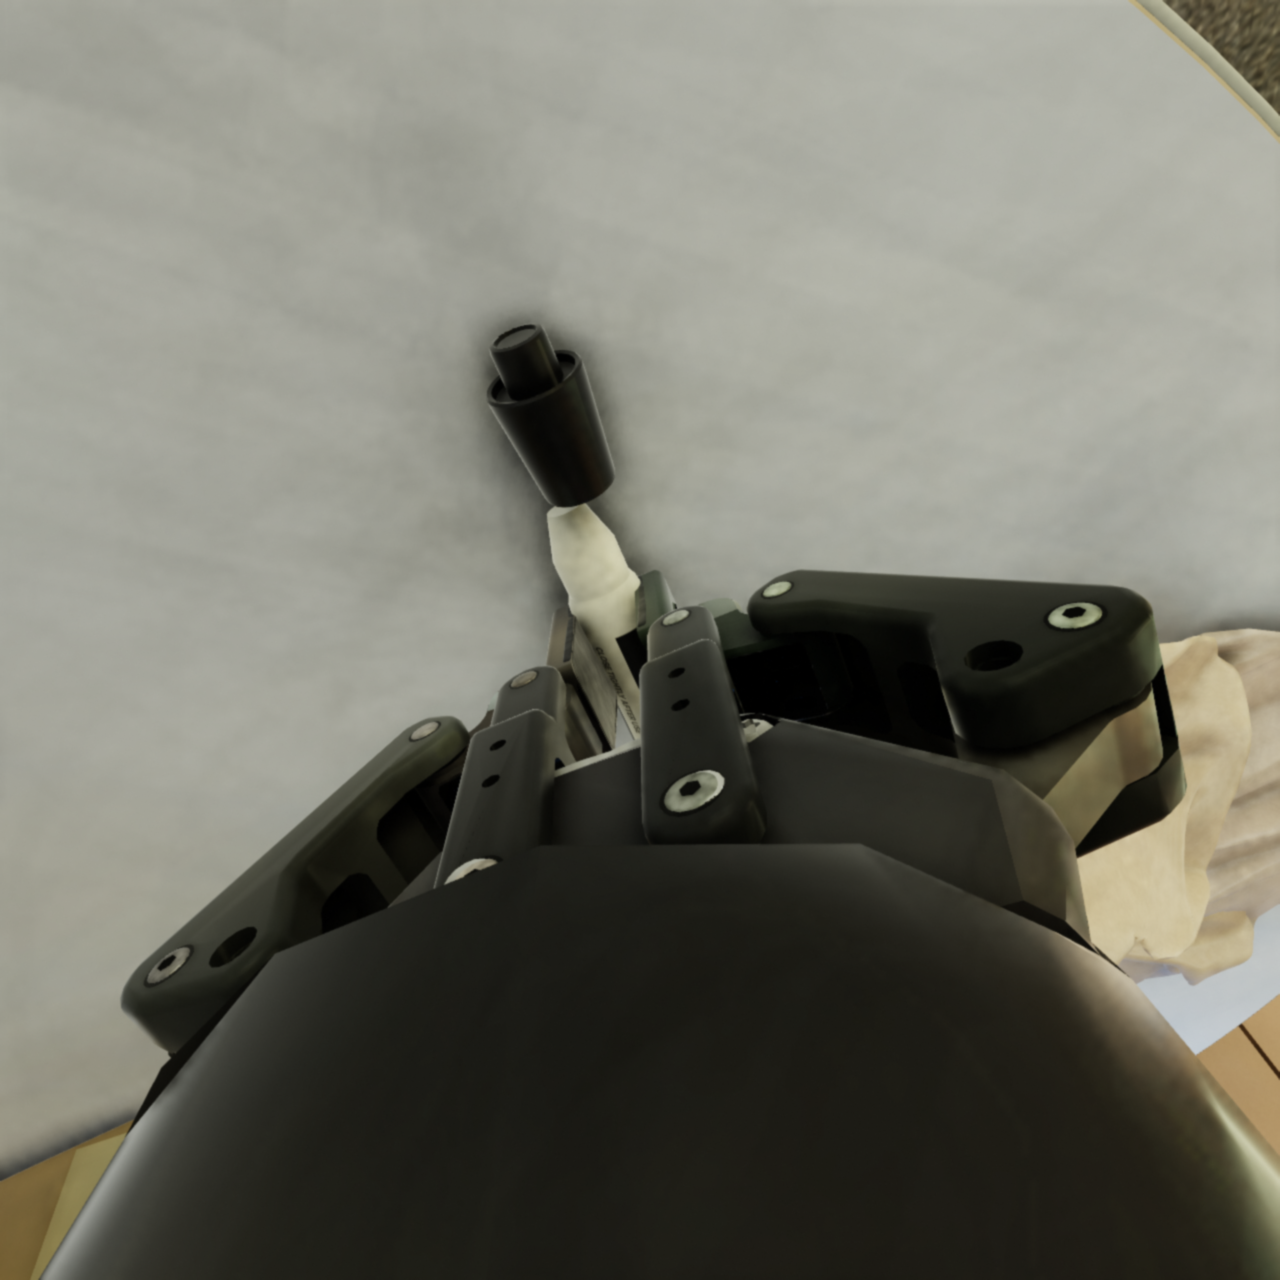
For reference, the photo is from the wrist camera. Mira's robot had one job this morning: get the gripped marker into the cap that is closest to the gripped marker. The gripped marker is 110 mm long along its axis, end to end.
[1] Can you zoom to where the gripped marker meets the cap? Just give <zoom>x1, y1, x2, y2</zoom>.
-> <zoom>440, 380, 710, 650</zoom>
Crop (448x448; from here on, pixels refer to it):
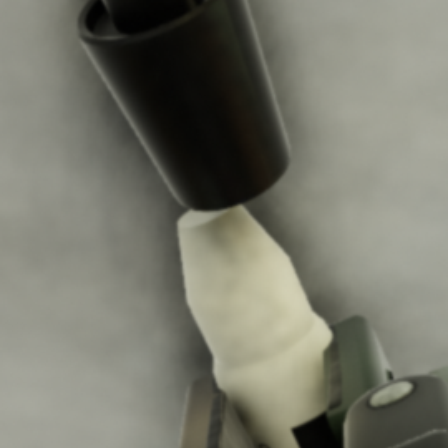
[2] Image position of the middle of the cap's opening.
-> (231, 170)
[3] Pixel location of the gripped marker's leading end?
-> (206, 211)
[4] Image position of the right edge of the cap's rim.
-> (287, 145)
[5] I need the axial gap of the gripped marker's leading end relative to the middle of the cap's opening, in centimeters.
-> 0.64
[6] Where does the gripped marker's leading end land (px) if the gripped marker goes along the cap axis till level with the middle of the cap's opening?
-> (186, 170)
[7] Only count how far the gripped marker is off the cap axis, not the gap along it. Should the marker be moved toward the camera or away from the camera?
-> toward the camera
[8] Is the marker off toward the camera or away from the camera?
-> away from the camera
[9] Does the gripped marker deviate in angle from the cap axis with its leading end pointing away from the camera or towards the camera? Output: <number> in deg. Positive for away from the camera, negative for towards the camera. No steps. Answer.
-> 13
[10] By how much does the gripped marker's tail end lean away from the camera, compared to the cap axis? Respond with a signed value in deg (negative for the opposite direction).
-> -13
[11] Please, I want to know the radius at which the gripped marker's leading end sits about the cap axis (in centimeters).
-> 0.68
